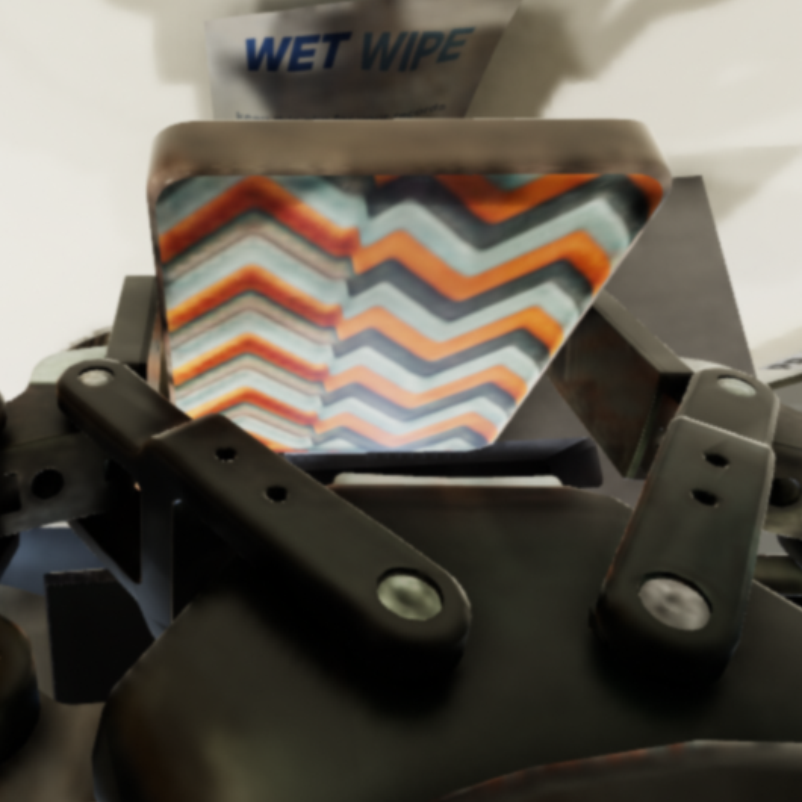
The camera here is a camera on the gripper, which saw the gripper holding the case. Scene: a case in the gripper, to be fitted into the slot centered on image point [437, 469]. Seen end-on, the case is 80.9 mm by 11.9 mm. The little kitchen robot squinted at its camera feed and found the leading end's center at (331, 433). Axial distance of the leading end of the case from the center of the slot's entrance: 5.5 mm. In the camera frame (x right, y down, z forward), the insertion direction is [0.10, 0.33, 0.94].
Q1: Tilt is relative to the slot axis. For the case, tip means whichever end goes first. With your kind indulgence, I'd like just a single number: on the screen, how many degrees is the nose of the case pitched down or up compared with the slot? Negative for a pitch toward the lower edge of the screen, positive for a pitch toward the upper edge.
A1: -15°
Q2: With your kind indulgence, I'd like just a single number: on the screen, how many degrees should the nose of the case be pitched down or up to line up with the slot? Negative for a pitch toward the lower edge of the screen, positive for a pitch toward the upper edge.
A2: +15°
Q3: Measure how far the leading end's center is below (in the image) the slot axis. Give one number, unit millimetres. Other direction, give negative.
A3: -9.0
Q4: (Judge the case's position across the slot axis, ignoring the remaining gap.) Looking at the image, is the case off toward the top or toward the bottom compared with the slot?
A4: It's off toward the top of the image.
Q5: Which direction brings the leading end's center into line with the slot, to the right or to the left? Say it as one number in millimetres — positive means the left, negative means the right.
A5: -27.2
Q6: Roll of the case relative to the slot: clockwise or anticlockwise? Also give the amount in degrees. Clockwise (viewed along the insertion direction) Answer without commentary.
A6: 0 degrees
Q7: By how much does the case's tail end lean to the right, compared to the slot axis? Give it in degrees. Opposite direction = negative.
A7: 6
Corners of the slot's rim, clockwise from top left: (278, 452), (594, 436), (604, 487), (281, 501)
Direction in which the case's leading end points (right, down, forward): [-0.01, 0.56, 0.83]
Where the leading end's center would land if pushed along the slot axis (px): (330, 436)
